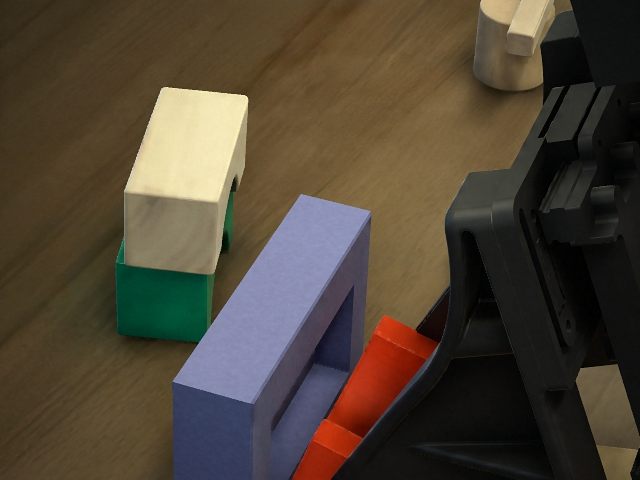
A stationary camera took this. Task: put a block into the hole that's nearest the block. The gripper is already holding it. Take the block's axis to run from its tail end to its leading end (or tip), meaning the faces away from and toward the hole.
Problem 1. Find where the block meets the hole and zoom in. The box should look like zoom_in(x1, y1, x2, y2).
zoom_in(100, 120, 460, 480)
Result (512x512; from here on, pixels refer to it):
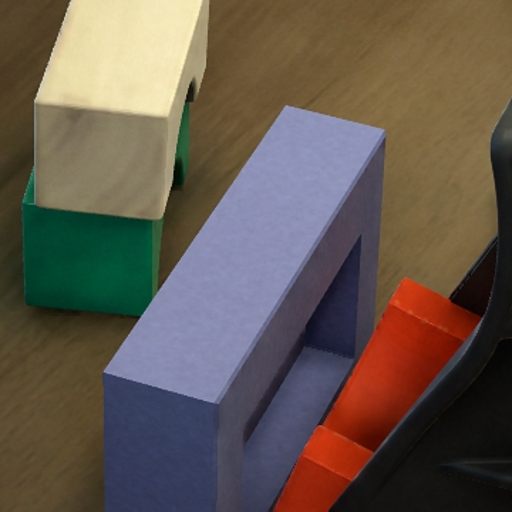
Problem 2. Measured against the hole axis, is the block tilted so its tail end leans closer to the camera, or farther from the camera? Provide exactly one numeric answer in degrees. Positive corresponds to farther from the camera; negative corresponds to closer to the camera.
11
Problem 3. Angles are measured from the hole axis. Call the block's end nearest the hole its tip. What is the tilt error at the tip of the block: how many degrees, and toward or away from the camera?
11° toward the camera
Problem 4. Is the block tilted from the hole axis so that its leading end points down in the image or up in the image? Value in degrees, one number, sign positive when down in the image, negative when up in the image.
-13
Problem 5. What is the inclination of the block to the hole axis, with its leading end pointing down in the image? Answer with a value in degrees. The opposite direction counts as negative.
-13
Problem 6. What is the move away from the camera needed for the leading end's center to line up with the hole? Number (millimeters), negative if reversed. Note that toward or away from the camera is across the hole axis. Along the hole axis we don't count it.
-1.3
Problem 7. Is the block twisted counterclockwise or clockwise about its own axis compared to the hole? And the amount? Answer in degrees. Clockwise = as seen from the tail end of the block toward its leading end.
1° clockwise
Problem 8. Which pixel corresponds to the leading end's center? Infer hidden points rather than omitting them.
(330, 408)
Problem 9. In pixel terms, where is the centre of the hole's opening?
(302, 392)
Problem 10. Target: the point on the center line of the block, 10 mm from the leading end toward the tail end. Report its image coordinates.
(374, 432)
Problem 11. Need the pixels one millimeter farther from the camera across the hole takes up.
1.3
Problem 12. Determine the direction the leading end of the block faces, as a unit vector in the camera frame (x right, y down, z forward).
[-0.88, -0.47, 0.09]
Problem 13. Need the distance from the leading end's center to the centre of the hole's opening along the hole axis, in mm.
6.0
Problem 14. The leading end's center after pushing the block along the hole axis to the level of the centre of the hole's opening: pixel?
(301, 400)
